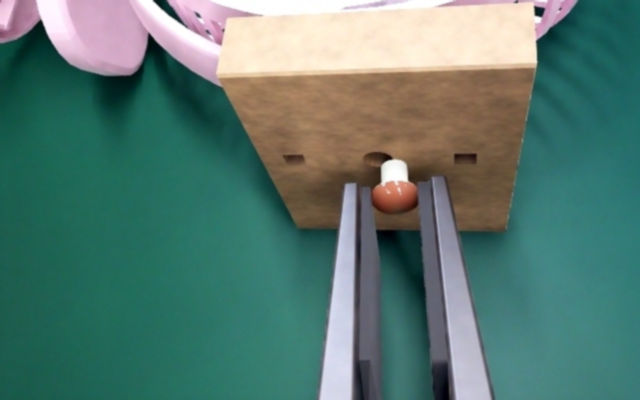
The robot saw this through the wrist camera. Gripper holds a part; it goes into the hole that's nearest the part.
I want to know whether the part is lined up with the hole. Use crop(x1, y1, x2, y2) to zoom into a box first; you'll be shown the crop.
crop(310, 130, 420, 240)
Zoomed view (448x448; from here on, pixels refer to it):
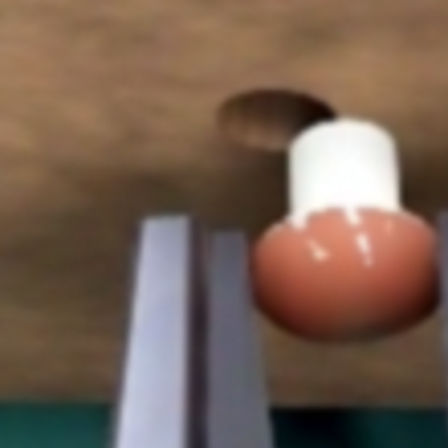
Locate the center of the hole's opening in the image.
(276, 120)
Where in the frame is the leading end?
(342, 154)
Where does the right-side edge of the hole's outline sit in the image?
(339, 123)
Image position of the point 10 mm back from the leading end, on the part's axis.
(349, 282)
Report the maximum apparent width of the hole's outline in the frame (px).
123 px
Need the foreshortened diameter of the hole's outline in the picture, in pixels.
59 px
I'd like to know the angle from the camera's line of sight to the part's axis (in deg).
51°
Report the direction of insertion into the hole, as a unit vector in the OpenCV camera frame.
[0.09, -0.90, 0.42]
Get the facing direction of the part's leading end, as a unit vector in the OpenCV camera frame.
[0.03, -0.80, 0.59]
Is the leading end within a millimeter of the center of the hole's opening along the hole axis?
Yes
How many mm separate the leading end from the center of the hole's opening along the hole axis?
0.9 mm
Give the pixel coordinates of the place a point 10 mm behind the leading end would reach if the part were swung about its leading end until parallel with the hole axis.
(335, 297)
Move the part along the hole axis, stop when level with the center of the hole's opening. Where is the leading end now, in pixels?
(343, 142)
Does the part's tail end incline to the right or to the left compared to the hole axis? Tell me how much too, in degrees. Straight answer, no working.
Right, 5°
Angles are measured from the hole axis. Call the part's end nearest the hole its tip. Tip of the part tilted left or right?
Left
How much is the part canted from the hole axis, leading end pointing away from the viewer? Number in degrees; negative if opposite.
+11
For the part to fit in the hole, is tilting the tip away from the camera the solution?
No
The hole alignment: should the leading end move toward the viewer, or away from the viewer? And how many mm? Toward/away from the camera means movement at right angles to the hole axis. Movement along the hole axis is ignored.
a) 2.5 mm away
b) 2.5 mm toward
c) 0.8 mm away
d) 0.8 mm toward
b
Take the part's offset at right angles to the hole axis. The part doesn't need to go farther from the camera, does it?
No, it doesn't.
